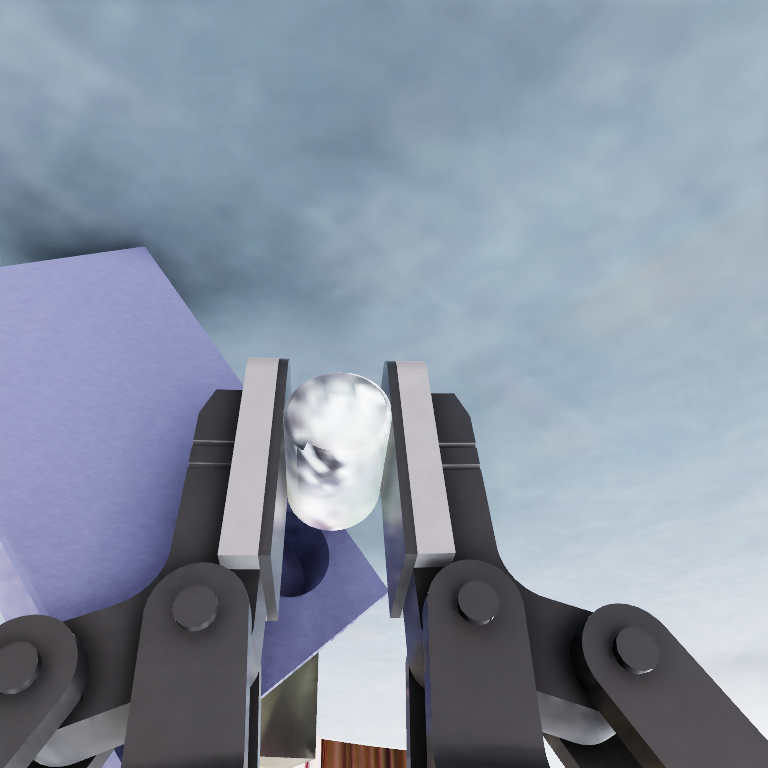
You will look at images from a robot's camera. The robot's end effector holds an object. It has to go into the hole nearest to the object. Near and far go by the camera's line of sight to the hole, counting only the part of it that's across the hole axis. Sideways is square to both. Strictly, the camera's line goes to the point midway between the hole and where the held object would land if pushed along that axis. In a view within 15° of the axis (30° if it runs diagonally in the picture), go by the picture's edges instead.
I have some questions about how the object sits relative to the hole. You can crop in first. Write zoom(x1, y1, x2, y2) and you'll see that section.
zoom(200, 320, 540, 660)
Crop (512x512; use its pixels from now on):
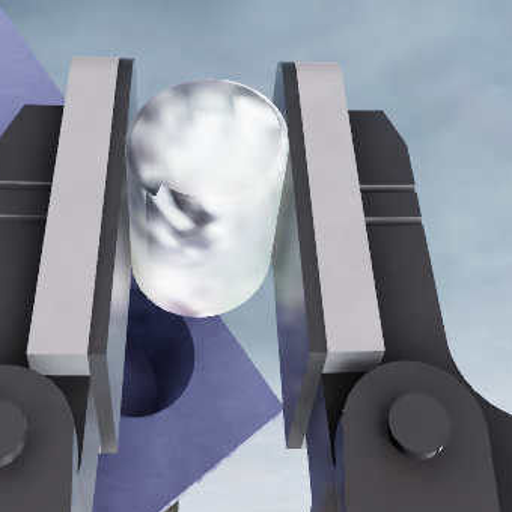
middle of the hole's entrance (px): [132, 349]
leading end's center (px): [201, 255]
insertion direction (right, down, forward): [-0.47, 0.57, 0.67]
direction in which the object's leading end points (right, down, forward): [-0.10, 0.65, 0.75]
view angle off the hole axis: 31°
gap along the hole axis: 22.1 mm
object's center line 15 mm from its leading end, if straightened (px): [259, 192]
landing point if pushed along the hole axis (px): [133, 329]

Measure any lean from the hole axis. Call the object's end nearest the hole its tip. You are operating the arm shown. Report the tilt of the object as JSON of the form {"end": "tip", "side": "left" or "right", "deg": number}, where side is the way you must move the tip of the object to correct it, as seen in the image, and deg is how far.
{"end": "tip", "side": "left", "deg": 19}

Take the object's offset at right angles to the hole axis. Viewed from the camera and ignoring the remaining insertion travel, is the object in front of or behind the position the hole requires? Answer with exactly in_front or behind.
behind
